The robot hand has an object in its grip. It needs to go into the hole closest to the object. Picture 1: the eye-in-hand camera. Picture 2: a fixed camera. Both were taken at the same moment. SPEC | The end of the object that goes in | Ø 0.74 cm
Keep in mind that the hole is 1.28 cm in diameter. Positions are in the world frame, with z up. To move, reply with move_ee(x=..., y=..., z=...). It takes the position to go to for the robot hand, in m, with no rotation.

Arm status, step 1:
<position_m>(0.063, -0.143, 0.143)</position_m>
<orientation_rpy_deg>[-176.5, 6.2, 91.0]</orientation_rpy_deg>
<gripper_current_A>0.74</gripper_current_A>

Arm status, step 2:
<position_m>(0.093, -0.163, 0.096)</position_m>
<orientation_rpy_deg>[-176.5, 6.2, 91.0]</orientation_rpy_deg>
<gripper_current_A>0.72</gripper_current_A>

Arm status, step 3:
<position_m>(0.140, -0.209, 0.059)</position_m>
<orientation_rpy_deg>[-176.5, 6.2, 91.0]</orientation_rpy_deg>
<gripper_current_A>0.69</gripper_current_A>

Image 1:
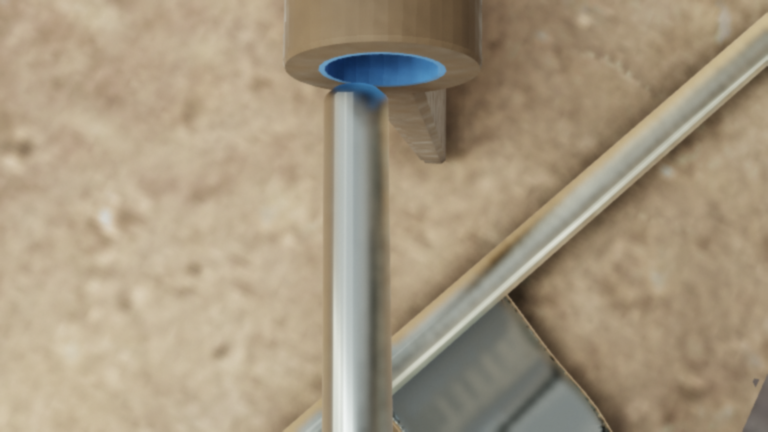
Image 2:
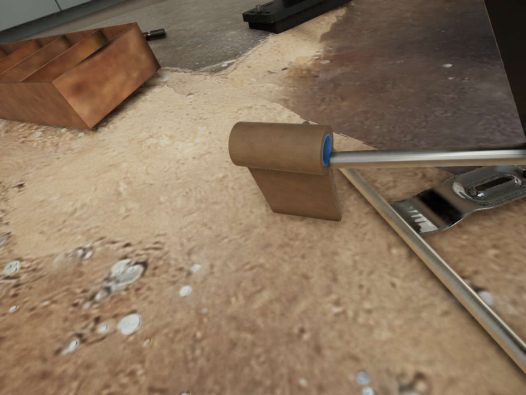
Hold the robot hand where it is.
move_ee(x=0.140, y=-0.209, z=0.059)
